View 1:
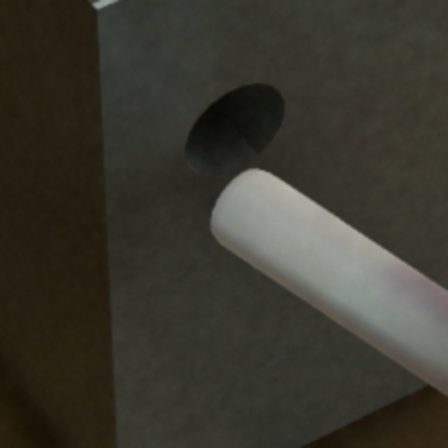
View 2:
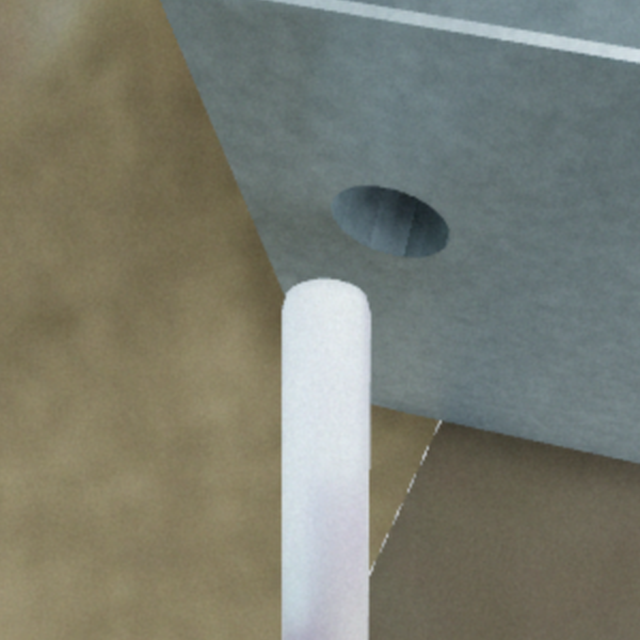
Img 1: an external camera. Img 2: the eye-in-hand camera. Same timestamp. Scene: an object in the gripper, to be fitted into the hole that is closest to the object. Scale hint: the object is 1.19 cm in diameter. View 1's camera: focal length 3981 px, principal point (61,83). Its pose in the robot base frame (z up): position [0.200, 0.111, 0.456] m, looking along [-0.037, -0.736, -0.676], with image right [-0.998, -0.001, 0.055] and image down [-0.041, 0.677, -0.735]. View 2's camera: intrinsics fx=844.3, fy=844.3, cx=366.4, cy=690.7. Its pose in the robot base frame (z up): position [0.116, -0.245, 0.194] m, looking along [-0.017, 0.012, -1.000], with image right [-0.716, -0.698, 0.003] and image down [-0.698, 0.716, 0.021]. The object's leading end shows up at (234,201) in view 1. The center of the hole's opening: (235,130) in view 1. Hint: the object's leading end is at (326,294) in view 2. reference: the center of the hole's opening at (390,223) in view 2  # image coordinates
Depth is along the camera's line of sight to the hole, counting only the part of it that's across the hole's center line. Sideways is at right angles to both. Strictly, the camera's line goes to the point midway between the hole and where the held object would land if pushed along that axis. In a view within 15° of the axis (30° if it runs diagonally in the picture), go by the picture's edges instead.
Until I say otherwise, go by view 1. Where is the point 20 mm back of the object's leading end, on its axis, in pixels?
(341,273)

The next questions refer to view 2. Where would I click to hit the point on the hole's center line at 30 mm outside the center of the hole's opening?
(336,442)

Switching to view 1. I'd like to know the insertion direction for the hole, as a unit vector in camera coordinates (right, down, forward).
[-0.50, -0.61, 0.62]

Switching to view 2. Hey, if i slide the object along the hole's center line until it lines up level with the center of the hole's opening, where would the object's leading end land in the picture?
(344,220)

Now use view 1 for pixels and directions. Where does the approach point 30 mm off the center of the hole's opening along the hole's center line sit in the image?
(353,266)

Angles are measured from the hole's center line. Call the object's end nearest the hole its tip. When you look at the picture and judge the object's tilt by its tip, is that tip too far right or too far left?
The tip is too far left.

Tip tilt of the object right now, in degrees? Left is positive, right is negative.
+13.6°

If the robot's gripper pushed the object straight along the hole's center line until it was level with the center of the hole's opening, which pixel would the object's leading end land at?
(194,154)

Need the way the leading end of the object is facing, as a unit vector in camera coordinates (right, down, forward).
[-0.70, -0.47, 0.54]

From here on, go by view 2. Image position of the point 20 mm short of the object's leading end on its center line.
(325,439)

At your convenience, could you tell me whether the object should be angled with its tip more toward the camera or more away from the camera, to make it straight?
Toward

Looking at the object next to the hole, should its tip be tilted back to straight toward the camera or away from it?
Its tip should be tilted back toward the camera.

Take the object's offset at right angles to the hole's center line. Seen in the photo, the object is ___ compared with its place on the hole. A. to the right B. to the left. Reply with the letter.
B
